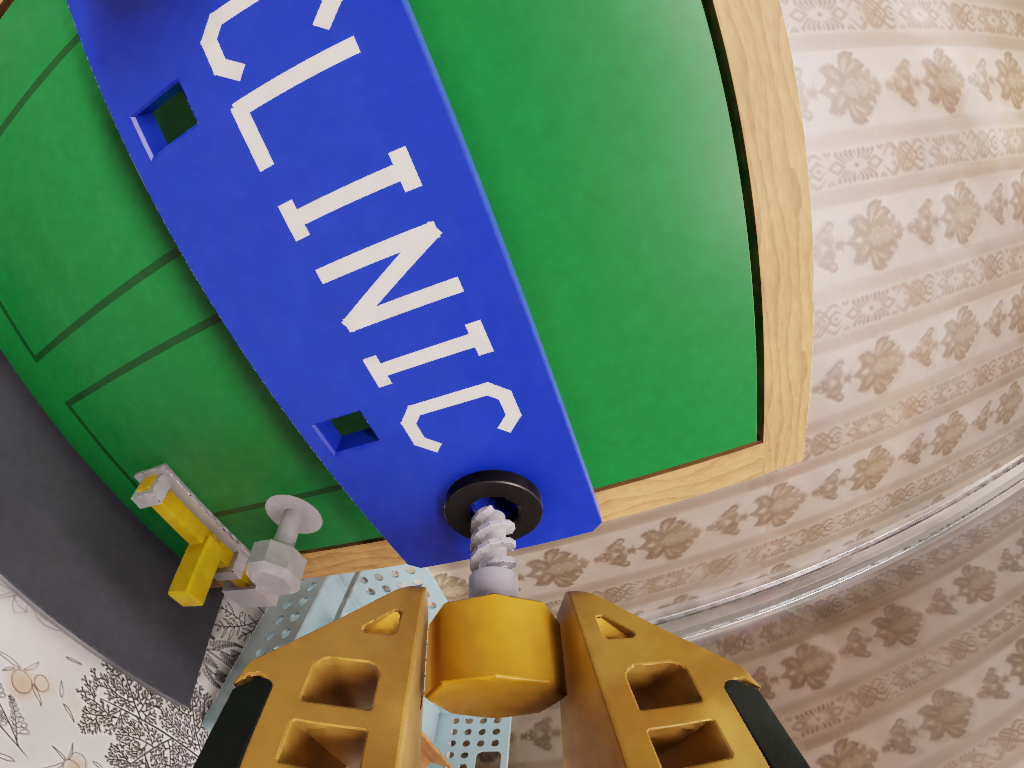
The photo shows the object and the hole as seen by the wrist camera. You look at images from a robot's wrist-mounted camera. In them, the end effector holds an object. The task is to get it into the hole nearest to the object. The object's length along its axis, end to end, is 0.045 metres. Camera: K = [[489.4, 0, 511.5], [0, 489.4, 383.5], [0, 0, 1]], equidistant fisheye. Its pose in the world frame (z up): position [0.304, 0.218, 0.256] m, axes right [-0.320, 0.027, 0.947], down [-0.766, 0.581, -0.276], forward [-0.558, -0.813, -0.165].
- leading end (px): (492, 516)
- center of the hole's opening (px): (493, 514)
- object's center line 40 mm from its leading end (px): (495, 677)
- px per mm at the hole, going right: 4.1
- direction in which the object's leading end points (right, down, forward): [-0.04, -0.58, 0.82]
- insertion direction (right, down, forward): [-0.03, -0.58, 0.81]
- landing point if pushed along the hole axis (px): (492, 507)

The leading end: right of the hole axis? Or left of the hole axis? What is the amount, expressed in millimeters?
left, 0.3 mm

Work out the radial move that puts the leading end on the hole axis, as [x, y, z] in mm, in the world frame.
[-2.6, 0.0, -0.7]

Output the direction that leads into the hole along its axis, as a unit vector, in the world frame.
[0.00, -1.00, 0.00]

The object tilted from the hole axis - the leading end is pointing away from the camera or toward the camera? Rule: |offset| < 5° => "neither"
neither

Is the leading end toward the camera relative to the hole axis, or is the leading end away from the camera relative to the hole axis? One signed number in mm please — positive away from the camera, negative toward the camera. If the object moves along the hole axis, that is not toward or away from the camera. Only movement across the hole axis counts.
-2.7

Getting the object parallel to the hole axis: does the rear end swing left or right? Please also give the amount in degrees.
left, 1°

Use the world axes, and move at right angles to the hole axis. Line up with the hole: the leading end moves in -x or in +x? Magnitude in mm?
-x, 2.6 mm
